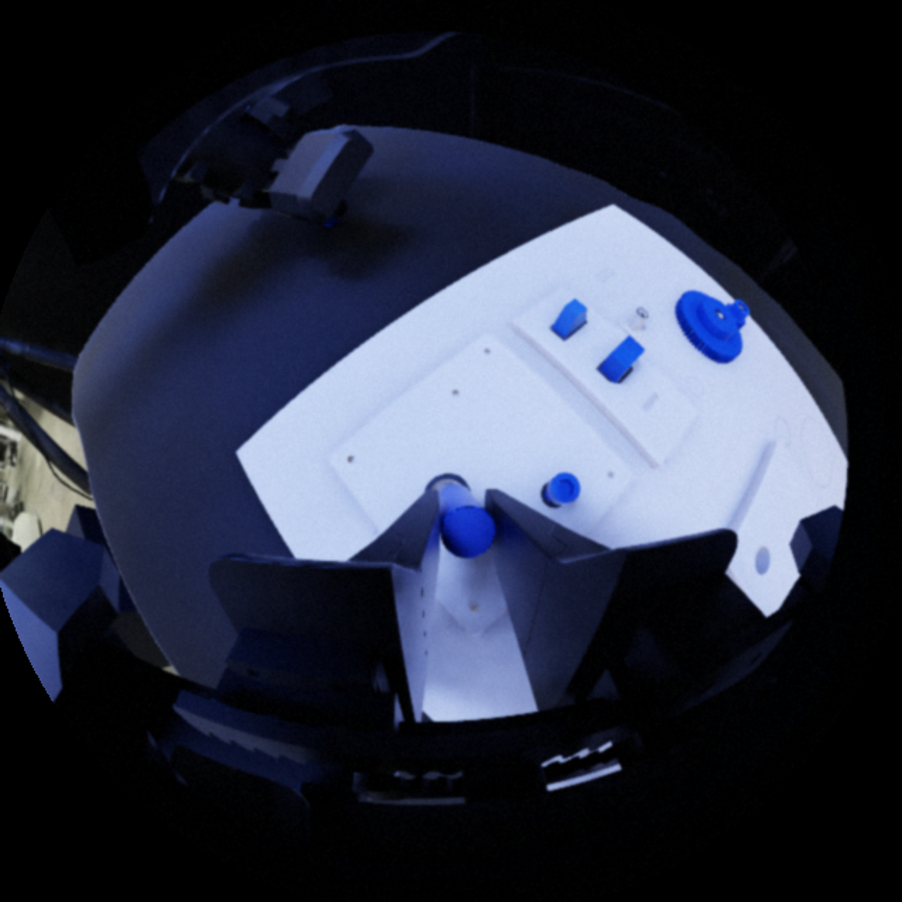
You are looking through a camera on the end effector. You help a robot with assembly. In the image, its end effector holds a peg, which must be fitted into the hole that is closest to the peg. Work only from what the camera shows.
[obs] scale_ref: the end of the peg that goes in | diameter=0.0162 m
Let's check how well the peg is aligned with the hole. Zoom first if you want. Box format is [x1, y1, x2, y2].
[380, 400, 530, 550]
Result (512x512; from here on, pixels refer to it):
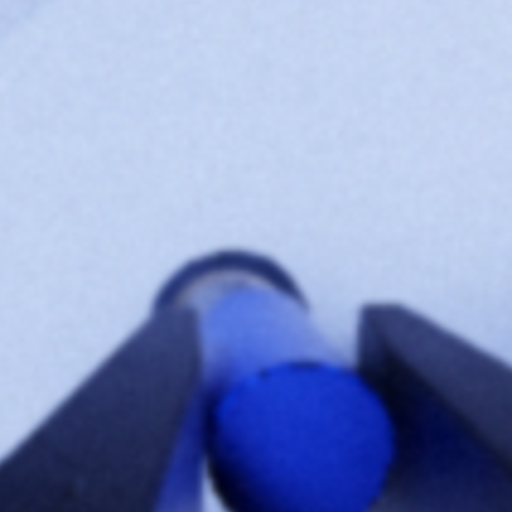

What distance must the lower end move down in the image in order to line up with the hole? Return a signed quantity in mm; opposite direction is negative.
-3

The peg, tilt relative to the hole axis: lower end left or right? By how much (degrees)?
6° left

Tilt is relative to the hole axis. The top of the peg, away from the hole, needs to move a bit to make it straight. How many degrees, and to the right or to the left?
6° to the left

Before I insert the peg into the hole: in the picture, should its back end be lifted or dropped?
Lifted

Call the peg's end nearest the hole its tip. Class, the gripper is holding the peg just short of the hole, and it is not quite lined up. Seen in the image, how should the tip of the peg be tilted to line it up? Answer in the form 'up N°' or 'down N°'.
down 18°

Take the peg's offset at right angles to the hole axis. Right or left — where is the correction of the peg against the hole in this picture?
Left

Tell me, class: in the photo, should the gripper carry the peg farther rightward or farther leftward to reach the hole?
It should carry it farther leftward.

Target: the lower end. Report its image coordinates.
(256, 348)

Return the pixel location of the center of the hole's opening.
(229, 332)

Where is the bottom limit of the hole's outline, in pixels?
(229, 397)

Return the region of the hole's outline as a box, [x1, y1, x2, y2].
[164, 269, 293, 396]

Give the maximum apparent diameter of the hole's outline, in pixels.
130

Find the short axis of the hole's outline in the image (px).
126

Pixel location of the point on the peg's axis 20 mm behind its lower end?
(269, 380)

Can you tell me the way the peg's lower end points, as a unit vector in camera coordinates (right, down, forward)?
[-0.06, -0.02, 1.00]

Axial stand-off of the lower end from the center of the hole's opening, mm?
Hard to tell when looking along the axis: about 0 to 16 mm. A side view would help.

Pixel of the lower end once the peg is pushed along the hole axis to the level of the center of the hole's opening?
(256, 352)
